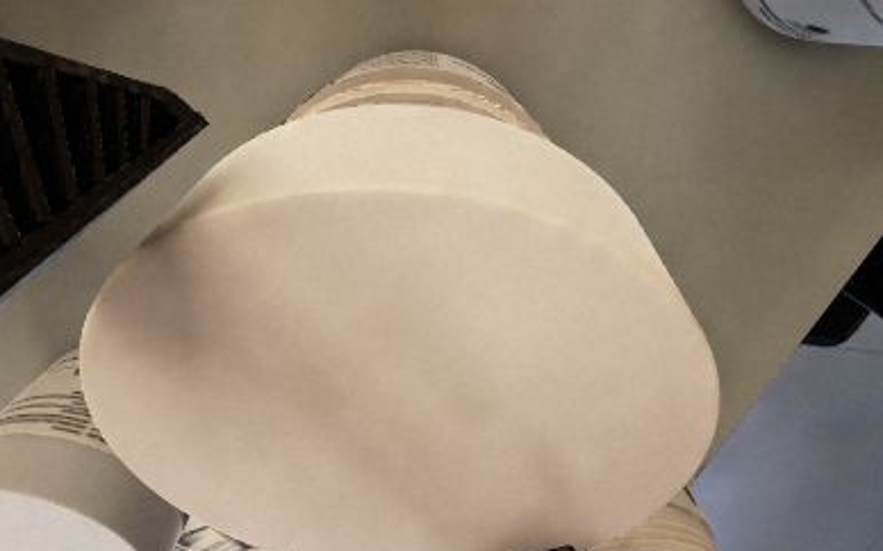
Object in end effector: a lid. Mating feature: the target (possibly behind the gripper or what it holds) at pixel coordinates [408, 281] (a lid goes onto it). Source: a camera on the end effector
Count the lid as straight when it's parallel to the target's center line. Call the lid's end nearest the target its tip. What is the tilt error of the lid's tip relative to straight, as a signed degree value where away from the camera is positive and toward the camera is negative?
-8°
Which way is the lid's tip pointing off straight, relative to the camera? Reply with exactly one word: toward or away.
toward
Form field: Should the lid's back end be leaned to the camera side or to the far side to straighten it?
The back end should be leaned 8° to the camera side.
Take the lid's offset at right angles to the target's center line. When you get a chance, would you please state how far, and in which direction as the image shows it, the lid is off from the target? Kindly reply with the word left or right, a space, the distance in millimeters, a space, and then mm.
right 1.7 mm
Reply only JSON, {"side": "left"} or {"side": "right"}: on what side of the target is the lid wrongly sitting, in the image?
{"side": "right"}
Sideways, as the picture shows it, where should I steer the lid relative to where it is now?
Further left
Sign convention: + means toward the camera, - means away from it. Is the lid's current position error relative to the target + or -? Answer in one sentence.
The error is +.
